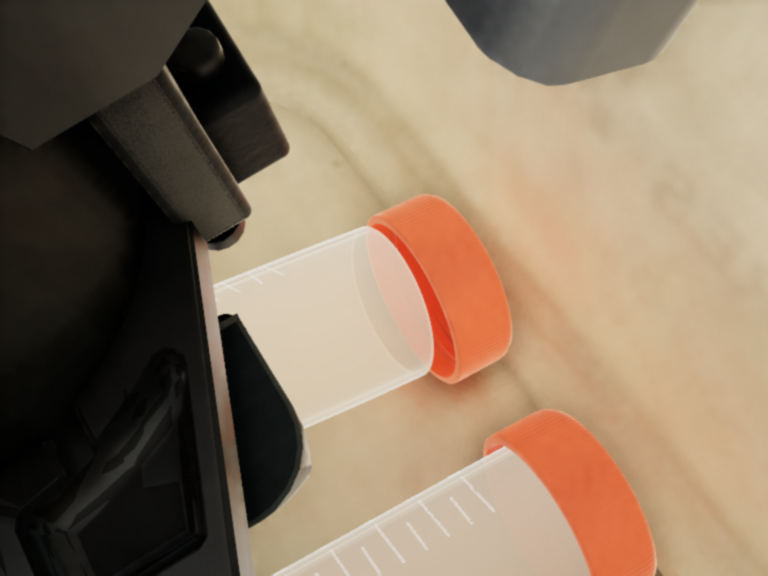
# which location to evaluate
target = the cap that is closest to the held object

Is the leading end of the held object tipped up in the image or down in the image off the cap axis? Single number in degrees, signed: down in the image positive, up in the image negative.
3
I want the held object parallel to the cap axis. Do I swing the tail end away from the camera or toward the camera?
Away
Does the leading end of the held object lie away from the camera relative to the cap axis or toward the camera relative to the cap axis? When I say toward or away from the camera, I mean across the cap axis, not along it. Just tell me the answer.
Toward
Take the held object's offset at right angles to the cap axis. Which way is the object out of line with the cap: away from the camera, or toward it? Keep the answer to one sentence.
It is out of line toward the camera.
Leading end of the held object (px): (390, 302)
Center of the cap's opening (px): (410, 301)
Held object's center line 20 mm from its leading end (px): (294, 342)
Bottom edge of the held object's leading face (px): (422, 376)
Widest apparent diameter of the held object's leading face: 161 px
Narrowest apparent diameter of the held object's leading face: 60 px
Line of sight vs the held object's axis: 68°
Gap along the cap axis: 4.1 mm
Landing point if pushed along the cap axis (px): (409, 292)
